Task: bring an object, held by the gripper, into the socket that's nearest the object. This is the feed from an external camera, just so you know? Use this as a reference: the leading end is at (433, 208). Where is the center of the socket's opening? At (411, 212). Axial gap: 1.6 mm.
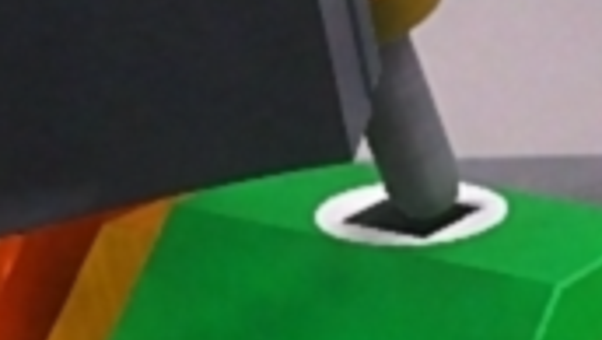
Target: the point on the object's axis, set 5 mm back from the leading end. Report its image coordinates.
(407, 141)
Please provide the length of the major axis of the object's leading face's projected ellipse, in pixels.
70 px
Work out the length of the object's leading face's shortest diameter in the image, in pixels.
26 px
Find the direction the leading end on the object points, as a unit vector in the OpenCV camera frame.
[0.36, 0.88, 0.32]
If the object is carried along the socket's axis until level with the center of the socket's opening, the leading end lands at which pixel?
(434, 231)
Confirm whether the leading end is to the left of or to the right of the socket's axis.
Right
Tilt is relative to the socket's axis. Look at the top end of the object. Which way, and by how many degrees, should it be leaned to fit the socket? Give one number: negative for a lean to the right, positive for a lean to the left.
-17°
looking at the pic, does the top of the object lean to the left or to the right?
left
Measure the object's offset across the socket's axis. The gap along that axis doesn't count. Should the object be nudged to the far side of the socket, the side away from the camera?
Yes
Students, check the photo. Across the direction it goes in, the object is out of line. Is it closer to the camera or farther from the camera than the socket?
Closer
